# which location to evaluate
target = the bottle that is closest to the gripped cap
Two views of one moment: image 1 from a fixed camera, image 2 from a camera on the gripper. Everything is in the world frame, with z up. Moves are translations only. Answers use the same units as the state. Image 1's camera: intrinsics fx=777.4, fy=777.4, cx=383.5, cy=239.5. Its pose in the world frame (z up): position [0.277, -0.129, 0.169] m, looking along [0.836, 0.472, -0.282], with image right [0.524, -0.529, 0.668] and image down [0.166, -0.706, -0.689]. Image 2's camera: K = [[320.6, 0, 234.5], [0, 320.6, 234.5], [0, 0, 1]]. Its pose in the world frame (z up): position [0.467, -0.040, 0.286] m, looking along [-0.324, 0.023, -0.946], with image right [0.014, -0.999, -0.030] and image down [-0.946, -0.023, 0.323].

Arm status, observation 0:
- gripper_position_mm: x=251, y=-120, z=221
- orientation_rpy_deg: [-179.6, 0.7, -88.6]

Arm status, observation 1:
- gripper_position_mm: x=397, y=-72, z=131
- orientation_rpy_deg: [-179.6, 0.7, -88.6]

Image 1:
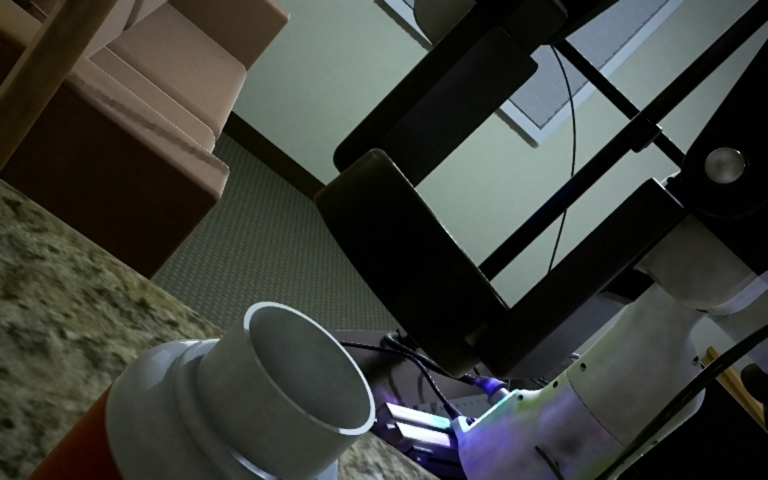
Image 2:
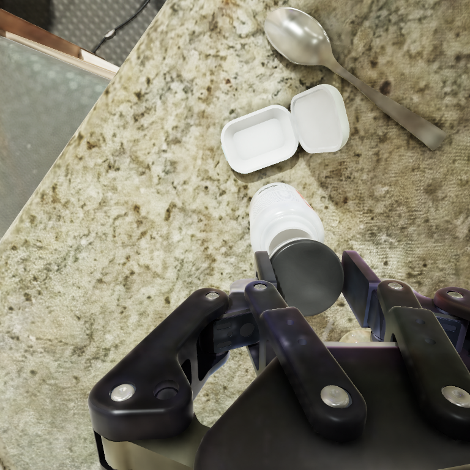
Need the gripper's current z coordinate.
131

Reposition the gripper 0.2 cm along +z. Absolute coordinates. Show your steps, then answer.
Now at x=397, y=-72, z=131
Move by x=0, y=0, z=2
x: 397 + 0 = 397
y: -72 + 0 = -72
z: 131 + 2 = 133
=> x=397, y=-72, z=133

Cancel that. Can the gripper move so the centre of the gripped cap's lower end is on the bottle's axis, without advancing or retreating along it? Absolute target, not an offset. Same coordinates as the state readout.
x=401, y=-71, z=131

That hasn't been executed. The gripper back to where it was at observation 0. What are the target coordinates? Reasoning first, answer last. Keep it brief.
Now at x=397, y=-72, z=131
Move by x=-146, y=-48, z=90
x: 397 - 146 = 251
y: -72 - 48 = -120
z: 131 + 90 = 221
=> x=251, y=-120, z=221
